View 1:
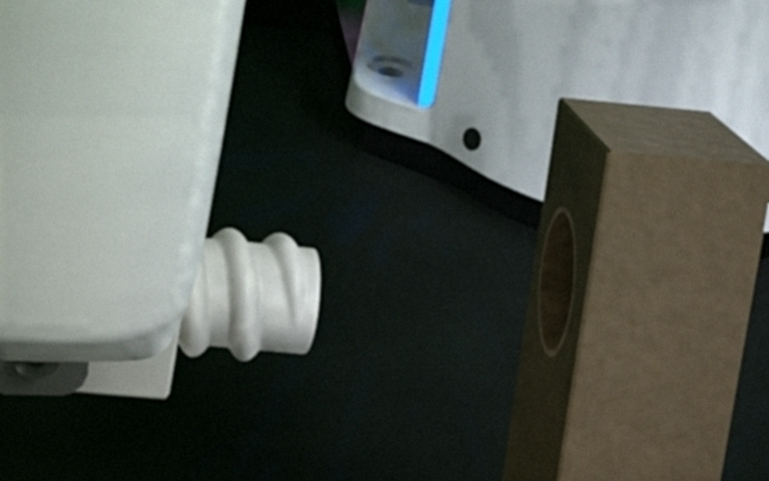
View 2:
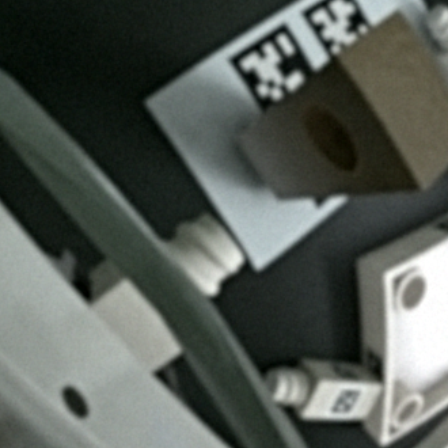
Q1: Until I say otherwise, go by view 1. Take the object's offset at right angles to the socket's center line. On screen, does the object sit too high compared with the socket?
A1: No
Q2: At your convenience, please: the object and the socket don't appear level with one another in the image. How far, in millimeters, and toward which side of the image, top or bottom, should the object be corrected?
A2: Toward the top, 7.5 mm
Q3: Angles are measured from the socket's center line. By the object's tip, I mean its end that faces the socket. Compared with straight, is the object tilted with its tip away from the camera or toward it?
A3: It's tilted with its tip away from the camera.
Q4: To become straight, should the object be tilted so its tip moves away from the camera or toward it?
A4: It should be tilted so its tip moves toward the camera.
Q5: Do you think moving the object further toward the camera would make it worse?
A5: Yes
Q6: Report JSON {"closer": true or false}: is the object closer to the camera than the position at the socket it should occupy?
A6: {"closer": true}
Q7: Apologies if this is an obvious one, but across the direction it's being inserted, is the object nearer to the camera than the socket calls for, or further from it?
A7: nearer
